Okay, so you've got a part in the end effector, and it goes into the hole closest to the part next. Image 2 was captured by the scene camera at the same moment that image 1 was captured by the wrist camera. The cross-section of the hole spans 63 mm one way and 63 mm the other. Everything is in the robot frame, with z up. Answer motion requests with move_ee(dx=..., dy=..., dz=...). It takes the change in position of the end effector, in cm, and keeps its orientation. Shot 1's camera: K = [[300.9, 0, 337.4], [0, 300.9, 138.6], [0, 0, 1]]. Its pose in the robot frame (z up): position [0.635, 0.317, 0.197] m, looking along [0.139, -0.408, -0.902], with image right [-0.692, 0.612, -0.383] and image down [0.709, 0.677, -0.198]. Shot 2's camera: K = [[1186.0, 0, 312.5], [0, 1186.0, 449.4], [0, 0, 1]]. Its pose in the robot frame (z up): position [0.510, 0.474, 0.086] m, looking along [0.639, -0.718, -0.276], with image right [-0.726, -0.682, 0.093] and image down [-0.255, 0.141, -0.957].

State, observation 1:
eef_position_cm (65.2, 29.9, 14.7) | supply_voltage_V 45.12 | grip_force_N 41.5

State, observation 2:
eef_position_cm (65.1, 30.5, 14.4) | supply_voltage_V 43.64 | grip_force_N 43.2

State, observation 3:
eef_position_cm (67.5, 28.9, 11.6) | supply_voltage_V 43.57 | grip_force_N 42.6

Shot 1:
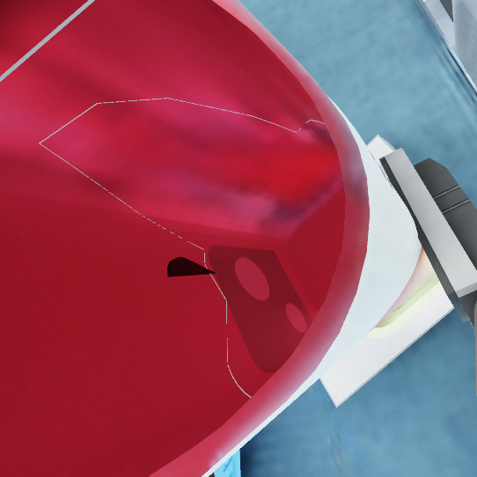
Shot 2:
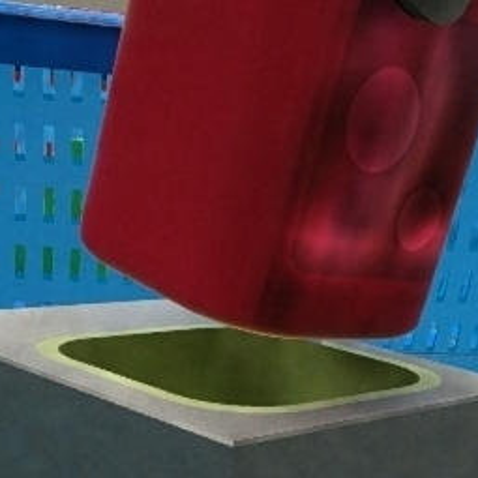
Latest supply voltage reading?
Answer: 43.57 V

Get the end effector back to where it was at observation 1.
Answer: move_ee(dx=-2.3, dy=1.0, dz=3.1)

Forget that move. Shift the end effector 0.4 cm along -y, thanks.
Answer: move_ee(dx=0.0, dy=-0.4, dz=0.0)

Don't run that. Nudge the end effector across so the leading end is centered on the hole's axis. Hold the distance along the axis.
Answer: move_ee(dx=-0.3, dy=0.4, dz=0.0)
